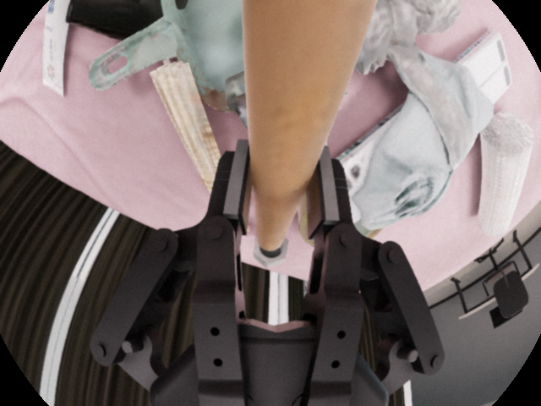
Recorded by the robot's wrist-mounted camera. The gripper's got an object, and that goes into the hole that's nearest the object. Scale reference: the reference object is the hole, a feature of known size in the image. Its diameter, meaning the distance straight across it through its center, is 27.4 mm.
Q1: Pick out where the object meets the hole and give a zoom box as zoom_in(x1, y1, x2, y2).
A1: zoom_in(220, 190, 320, 290)
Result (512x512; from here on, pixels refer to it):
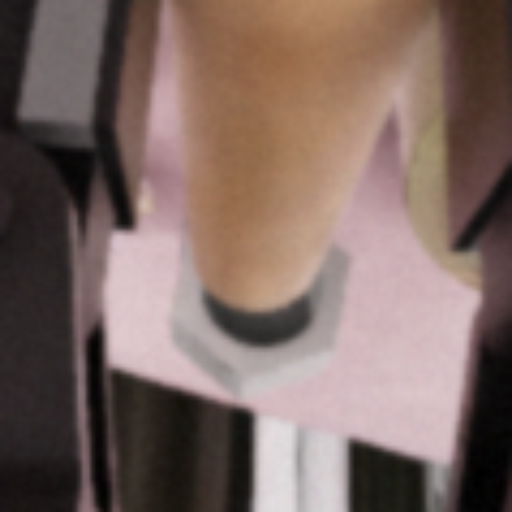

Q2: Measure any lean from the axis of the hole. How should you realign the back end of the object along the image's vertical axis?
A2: Tilt it up

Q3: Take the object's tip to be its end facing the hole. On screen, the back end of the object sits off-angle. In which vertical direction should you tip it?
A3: Up

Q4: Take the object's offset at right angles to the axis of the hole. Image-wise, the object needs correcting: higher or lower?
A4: Lower

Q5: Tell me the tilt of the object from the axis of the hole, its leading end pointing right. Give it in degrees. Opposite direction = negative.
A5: 1
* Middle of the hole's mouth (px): (261, 287)
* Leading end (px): (256, 248)
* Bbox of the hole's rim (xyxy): [201, 229, 322, 346]
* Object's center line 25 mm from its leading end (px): (261, 217)
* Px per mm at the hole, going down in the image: 4.3
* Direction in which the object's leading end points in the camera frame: [-0.04, 0.39, 0.92]

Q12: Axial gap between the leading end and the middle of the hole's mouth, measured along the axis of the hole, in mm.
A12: Unclear when looking along the axis: roughly 12 to 37 mm. A look from the side would help.
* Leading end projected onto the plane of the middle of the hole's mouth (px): (250, 276)
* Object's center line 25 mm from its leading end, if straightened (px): (263, 210)
